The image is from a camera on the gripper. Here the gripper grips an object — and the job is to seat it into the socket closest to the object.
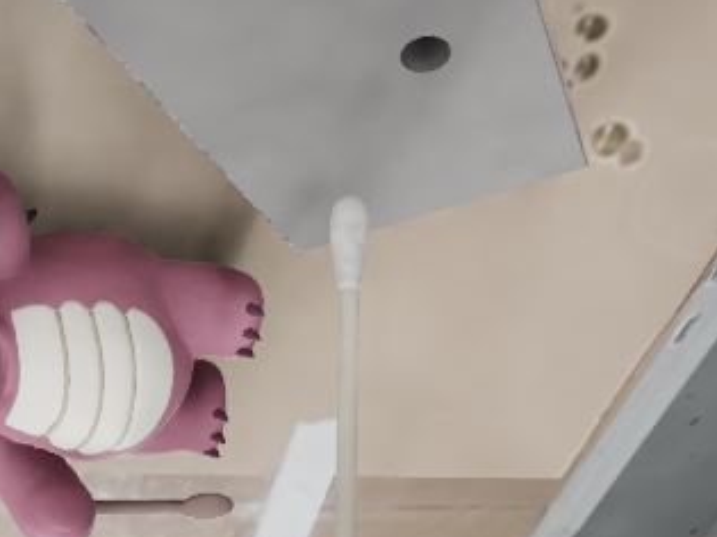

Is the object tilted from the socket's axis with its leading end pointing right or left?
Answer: right
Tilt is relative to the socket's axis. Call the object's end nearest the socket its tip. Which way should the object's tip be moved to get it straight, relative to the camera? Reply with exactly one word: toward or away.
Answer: away
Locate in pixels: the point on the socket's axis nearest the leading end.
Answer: (436, 116)
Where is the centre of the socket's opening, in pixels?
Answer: (425, 54)
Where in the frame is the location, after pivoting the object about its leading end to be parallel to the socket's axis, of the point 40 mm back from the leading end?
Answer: (384, 495)
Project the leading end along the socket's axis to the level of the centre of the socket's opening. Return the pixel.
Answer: (343, 136)
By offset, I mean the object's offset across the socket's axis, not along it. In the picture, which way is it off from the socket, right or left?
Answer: left
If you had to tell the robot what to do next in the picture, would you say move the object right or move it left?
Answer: I'd say move it right.
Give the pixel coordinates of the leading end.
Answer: (350, 194)
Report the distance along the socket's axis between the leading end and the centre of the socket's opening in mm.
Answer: 9 mm
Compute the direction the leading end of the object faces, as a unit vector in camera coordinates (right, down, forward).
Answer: [0.00, -0.91, 0.42]
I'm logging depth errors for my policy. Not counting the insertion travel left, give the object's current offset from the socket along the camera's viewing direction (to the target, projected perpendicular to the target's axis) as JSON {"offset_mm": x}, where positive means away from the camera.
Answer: {"offset_mm": 13}
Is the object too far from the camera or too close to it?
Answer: Too far from the camera, by 13 mm.
